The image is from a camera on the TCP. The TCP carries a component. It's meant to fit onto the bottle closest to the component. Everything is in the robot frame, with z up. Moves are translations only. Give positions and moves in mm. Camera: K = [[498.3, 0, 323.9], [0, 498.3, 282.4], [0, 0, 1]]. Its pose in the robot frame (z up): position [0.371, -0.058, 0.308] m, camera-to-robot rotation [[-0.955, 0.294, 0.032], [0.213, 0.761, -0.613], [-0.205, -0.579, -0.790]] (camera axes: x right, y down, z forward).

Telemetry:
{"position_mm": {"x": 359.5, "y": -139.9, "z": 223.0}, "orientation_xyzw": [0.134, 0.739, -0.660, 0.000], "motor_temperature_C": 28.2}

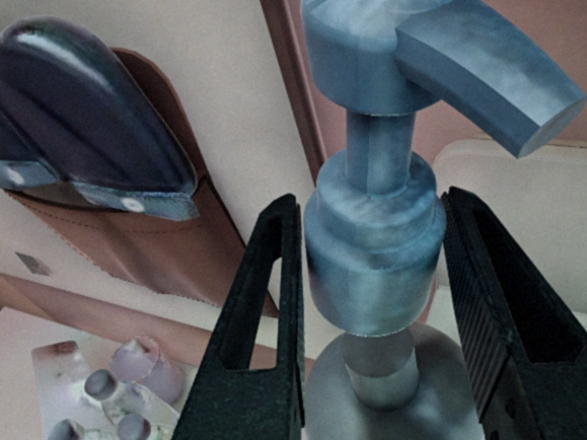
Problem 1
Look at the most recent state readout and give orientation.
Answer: [0.134, 0.739, -0.660, 0.000]

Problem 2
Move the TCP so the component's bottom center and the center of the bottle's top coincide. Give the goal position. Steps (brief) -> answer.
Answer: Now at {"x": 359.5, "y": -139.9, "z": 223.0}
Move by {"x": 1.3, "y": -7.3, "z": -42.4}
x: 359.5 + 1.3 = 360.8
y: -139.9 - 7.3 = -147.2
z: 223.0 - 42.4 = 180.6
Final answer: {"x": 360.8, "y": -147.2, "z": 180.6}
